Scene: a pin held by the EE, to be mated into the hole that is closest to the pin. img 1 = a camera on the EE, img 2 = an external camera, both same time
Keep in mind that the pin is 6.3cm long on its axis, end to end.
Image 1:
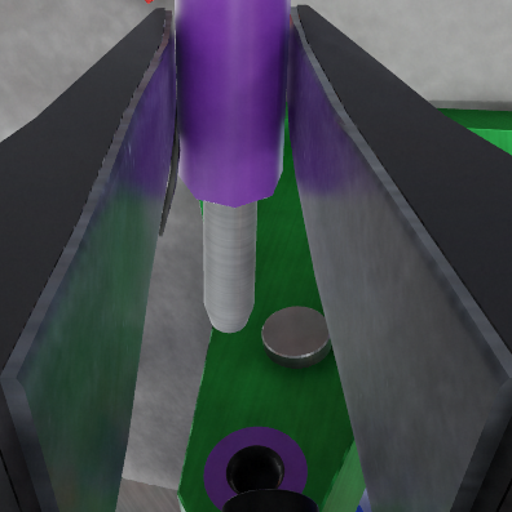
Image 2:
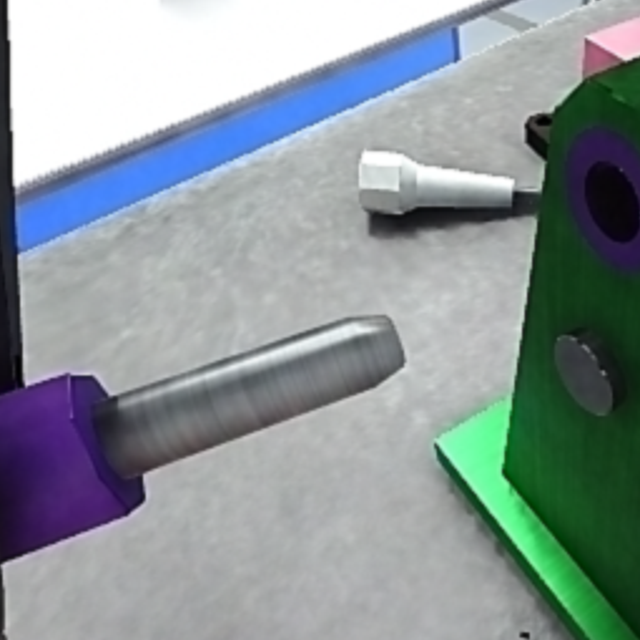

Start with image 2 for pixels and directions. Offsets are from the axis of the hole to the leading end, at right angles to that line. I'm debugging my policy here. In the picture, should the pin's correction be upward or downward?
Upward
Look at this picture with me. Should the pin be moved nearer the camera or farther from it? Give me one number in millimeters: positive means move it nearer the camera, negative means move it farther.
+1.4 mm
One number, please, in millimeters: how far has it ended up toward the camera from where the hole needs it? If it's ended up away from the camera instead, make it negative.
-1.4 mm
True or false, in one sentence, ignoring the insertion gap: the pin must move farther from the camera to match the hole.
False, it must not move farther from the camera.
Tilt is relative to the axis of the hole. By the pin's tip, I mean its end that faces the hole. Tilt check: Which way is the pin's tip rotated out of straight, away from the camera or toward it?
The tip is rotated 6° toward the camera.
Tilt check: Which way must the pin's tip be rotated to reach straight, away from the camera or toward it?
The tip must be rotated 6° away from the camera.
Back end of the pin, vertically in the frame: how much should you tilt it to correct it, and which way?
8°, down
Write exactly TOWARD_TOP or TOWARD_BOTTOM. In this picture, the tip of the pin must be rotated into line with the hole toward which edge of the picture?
TOWARD_TOP
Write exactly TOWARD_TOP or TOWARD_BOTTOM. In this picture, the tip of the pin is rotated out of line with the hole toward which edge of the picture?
TOWARD_BOTTOM
